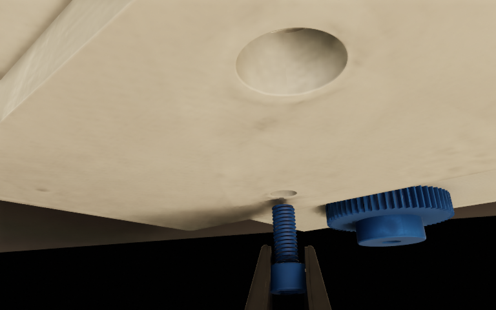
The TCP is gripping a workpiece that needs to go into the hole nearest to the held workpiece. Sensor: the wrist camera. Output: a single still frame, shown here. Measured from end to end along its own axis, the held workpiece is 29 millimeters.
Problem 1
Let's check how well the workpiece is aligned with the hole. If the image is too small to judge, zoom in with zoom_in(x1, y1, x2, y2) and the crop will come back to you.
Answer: zoom_in(160, 150, 320, 310)
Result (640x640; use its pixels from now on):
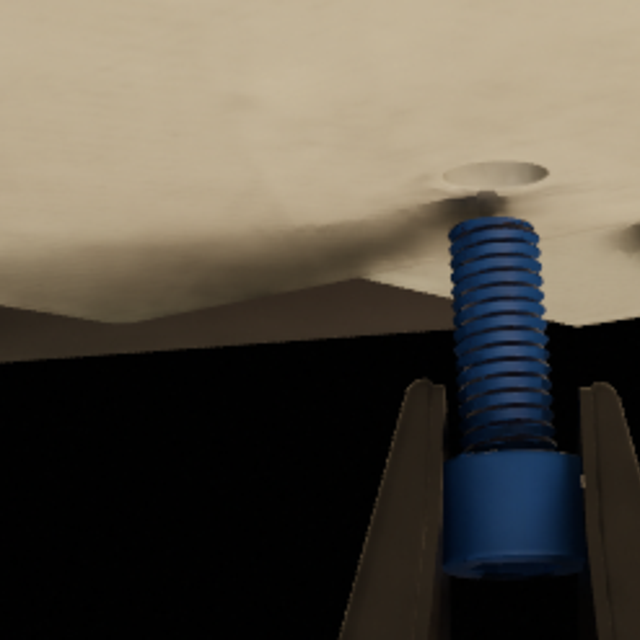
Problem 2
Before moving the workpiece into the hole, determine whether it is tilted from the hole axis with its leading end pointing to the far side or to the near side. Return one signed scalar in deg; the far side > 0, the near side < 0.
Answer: 7
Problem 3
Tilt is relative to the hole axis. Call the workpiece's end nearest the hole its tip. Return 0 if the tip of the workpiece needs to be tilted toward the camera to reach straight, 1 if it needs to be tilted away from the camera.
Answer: 0
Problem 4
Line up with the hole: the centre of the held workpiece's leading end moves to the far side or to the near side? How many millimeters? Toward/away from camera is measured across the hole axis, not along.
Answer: 7.1 mm to the near side
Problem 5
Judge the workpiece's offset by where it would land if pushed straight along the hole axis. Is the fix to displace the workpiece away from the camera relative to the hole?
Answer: No
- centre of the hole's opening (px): [495, 177]
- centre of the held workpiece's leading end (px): [493, 232]
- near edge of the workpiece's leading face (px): [492, 216]
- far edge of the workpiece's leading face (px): [494, 248]
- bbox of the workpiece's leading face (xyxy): [447, 216, 539, 248]
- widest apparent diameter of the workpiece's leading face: 92 px
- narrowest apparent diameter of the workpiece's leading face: 32 px
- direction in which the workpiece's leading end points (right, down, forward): [-0.02, -0.88, 0.48]
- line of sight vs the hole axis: 74°
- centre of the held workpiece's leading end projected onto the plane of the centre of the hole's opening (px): [491, 198]
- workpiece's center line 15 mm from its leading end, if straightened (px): [503, 404]
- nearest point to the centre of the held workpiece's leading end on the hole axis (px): [497, 212]
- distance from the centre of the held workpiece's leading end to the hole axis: 7.1 mm
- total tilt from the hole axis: 7°
